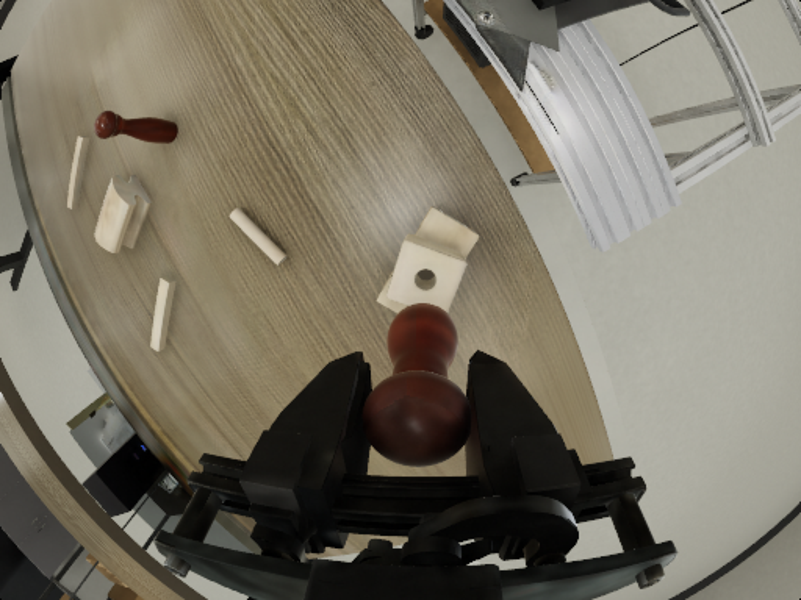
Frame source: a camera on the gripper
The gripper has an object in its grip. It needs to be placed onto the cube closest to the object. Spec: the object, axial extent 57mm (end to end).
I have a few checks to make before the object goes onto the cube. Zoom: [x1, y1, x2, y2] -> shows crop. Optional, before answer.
[290, 140, 630, 480]
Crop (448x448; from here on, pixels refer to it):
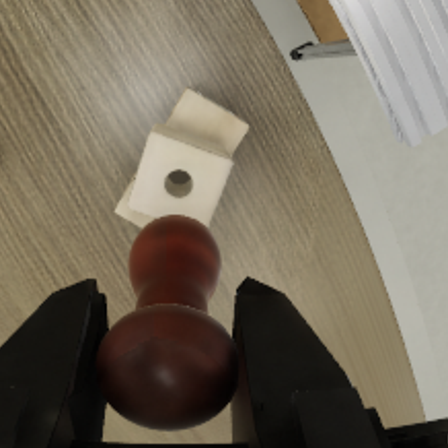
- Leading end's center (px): (175, 252)
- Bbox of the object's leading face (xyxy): [133, 213, 218, 288]

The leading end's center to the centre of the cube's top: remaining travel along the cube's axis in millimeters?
Hard to tell from nearly end-on: roughly 22 to 38 mm. A look from the side would help.

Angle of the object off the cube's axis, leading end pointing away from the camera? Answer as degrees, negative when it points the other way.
-6

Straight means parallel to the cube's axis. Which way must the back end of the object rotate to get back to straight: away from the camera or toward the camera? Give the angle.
Toward the camera, 6°
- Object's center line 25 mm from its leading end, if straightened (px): (172, 294)
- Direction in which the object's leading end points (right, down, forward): [0.09, -0.40, 0.91]
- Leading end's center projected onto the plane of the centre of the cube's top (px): (177, 215)
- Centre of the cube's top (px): (178, 184)
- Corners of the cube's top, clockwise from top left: (150, 130), (235, 161), (205, 236), (123, 207)
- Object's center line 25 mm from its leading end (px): (172, 304)

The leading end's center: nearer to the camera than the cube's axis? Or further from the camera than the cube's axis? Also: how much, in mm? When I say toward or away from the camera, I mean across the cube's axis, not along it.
10.9 mm further
